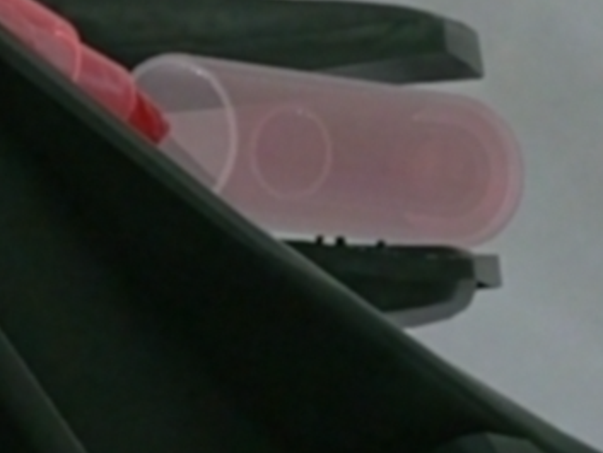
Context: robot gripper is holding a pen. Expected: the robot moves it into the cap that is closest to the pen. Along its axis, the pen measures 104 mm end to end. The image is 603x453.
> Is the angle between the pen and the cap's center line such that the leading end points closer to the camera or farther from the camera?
Closer
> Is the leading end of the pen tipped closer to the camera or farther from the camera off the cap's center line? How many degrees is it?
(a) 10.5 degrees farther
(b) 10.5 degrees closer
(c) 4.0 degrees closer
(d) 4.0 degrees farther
b
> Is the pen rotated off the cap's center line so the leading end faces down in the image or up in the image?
Down
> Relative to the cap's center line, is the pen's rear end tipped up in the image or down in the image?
Up
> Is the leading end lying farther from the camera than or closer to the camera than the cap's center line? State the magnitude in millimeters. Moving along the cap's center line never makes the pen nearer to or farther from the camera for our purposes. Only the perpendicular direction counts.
Closer, 2.2 mm
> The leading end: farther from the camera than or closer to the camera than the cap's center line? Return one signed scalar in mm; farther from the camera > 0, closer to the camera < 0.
-2.2
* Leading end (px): (163, 138)
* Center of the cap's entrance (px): (170, 136)
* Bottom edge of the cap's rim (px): (164, 208)
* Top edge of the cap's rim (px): (177, 65)
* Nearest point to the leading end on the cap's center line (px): (140, 132)
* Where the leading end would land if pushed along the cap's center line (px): (193, 142)
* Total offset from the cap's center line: 2.2 mm
